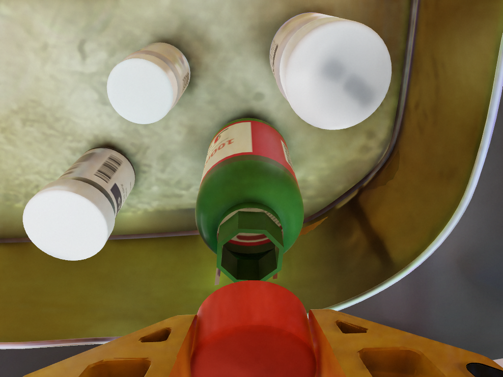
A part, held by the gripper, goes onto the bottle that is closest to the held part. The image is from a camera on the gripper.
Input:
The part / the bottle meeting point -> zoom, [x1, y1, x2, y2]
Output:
[150, 107, 420, 377]
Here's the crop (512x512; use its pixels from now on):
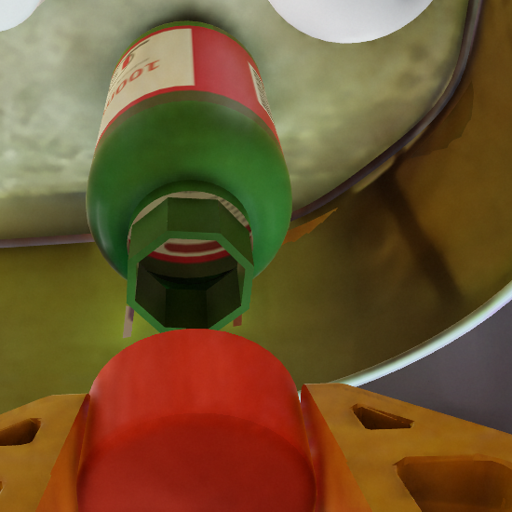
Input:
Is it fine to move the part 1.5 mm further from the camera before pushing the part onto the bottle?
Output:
Yes. It's already straight, so go ahead.
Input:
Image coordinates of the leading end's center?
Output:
x=193, y=411
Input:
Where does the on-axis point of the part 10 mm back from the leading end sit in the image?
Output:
x=195, y=474
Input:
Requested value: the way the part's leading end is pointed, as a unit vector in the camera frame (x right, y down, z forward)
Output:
[-0.02, -0.43, 0.90]
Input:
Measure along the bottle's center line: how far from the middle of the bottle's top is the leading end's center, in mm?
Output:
29.2 mm
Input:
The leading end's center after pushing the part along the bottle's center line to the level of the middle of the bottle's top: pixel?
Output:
x=190, y=278
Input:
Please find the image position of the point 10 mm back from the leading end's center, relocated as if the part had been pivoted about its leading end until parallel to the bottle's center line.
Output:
x=194, y=475
